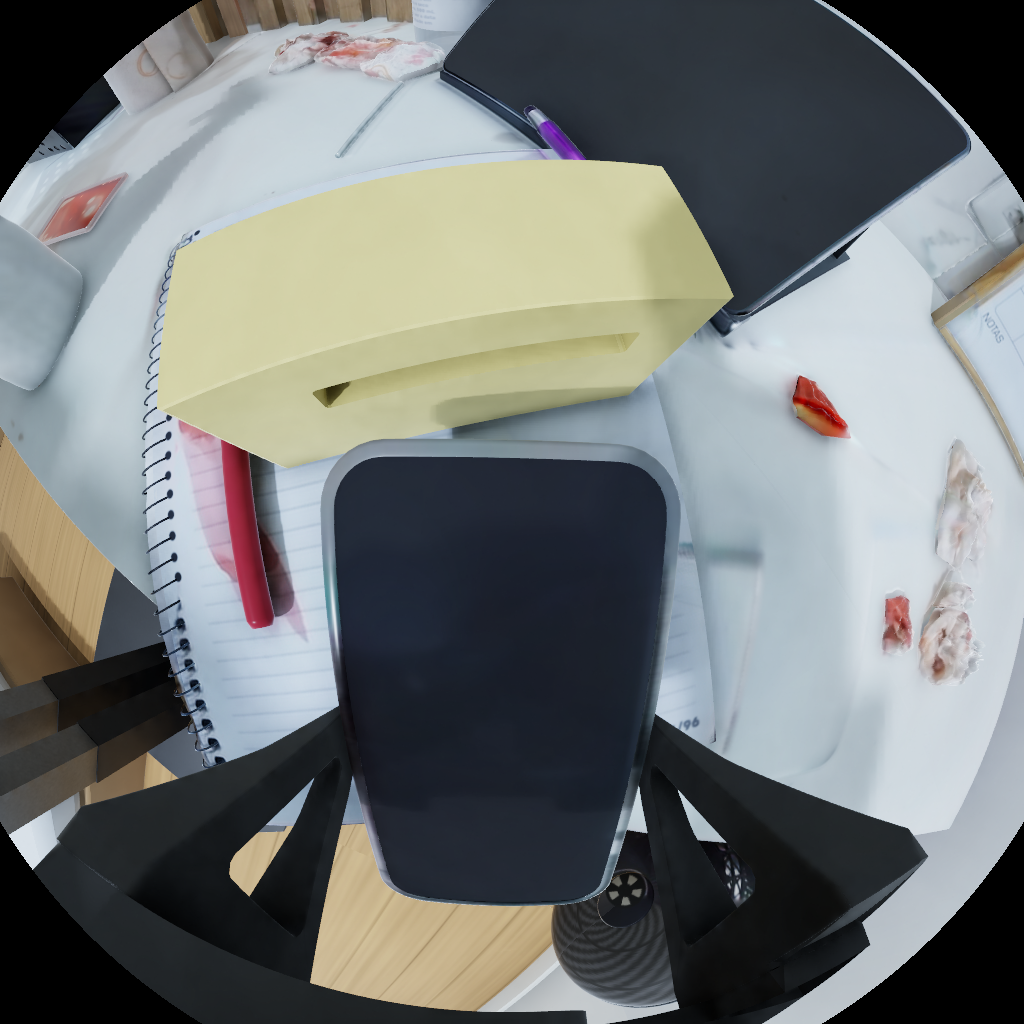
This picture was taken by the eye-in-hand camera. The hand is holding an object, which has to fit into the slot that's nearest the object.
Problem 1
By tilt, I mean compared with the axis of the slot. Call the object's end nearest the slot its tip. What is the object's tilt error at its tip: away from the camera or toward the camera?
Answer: The tip is off by 9° toward the camera.

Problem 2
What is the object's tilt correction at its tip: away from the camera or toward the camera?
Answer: The tip needs 9° away from the camera.

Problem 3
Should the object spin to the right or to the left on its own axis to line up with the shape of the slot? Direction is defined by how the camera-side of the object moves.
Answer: right

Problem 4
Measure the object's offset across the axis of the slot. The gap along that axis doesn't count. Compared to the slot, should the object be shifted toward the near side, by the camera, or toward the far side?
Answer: Toward the far side, 4.6 mm.

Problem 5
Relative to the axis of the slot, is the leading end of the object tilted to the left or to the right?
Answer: right

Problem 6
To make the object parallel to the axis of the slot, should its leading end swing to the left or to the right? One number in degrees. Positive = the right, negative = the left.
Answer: -15
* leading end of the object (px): [501, 440]
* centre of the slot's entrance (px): [481, 363]
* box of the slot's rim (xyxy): [310, 331, 641, 408]
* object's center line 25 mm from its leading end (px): [498, 558]
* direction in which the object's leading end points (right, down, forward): [0.02, -0.99, -0.11]

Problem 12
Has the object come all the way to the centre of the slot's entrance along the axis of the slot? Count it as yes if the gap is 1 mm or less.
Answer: no
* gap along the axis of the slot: 20.4 mm
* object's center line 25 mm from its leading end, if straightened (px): [528, 557]
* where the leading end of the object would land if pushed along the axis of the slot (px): [480, 354]
